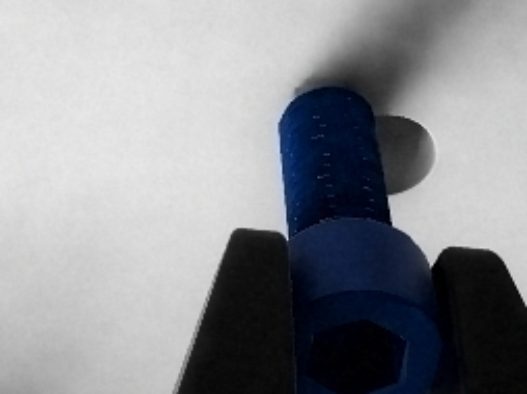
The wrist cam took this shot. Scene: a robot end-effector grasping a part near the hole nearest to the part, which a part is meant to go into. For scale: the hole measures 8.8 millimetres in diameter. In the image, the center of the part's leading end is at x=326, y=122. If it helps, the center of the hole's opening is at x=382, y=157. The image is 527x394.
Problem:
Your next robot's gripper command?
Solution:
Swing the part's back end 5.1° farther from the camera, pivoting on its leading end. Shift the part 4 mm right and 5 mm farther from the camera. Then guide it straight in.
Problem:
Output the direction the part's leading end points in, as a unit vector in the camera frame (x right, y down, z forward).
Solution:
[-0.06, -0.46, 0.88]
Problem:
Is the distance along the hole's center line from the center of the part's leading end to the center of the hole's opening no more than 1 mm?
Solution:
Yes
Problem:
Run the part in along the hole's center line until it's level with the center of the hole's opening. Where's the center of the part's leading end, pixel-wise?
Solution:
x=326, y=117
